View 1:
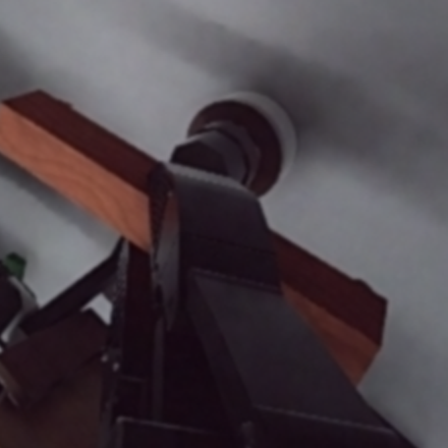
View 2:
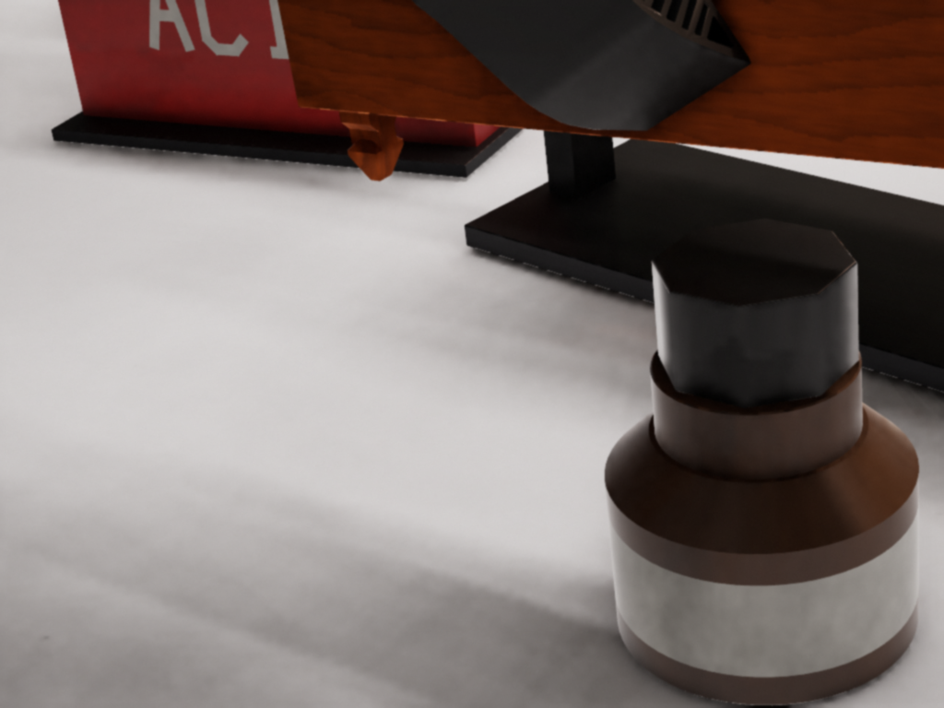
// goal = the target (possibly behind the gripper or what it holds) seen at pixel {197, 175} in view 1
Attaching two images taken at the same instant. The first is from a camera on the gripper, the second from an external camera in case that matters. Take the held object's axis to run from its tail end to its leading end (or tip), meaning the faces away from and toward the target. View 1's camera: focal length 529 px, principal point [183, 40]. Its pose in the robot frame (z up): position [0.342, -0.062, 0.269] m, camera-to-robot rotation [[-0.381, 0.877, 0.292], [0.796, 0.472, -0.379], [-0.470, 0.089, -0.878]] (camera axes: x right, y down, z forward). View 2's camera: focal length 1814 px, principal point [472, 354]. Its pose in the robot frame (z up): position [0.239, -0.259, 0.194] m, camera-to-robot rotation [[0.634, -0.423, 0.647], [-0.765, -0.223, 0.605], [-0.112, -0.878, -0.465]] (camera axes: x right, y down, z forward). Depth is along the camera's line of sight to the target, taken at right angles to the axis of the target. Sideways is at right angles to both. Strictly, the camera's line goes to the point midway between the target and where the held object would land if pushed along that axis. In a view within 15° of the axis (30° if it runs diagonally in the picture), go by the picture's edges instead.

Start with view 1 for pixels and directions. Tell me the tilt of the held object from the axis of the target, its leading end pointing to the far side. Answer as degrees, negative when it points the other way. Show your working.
Leading end at [199, 185]
10 mm back along its center line: [189, 194]
If it were straight, that would be at [188, 193]
The difference has a component of 0.3 px to the near side
At about 2.05 px/mm, that's 0.3 / 2.05 = 0.1 mm
Its tail end leans asin(0.1 / 10) = 1° that way, so its leading end points to the far side
So: 1
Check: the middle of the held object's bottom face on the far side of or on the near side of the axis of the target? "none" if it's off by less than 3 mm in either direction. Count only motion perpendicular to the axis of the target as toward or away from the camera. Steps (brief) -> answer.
View 1: leading end at [199, 185], target at [197, 175]
View 2: leading end at [724, 220], target at [752, 259]
Let g be the gap along the axis, d the offset away from view 1's camera, and s the offset downward in view 1
s ≈ 3.9 mm
In view 1 it looks 1.4 mm out along the axis: 0.54 g + 0.84 d - 0.01 s = 1.4
In view 2 it looks 6.4 mm out along the axis: 0.9 g + 0.23 d + 0.36 s = 6.4
Solving: g = 6.1 mm, d = -2.2 mm
So: none
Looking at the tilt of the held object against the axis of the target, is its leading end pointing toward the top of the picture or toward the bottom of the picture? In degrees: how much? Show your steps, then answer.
Leading end at [199, 185]
10 mm back along its center line: [189, 194]
If it were straight, that would be at [188, 193]
The difference has a component of 1.4 px toward the bottom of the picture
At about 2.53 px/mm, that's 1.4 / 2.53 = 0.6 mm
Its tail end leans asin(0.6 / 10) = 3° that way, so its leading end points toward the top of the picture
So: up, 3°
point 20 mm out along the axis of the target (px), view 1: [175, 191]
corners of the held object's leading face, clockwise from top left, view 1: [69, 101], [367, 281], [362, 290], [66, 109]
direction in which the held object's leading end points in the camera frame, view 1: [0.43, -0.13, 0.89]
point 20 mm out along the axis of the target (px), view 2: [746, 141]
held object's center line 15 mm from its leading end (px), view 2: [716, 130]
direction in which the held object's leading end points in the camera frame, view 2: [0.15, 0.89, 0.42]
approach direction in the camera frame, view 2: [0.11, 0.88, 0.46]
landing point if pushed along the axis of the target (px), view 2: [726, 255]
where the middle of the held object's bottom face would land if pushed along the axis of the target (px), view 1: [206, 181]
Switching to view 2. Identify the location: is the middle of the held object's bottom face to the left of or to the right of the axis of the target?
left
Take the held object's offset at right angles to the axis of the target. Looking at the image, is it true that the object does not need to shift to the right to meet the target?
No
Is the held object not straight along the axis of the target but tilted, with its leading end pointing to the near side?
yes
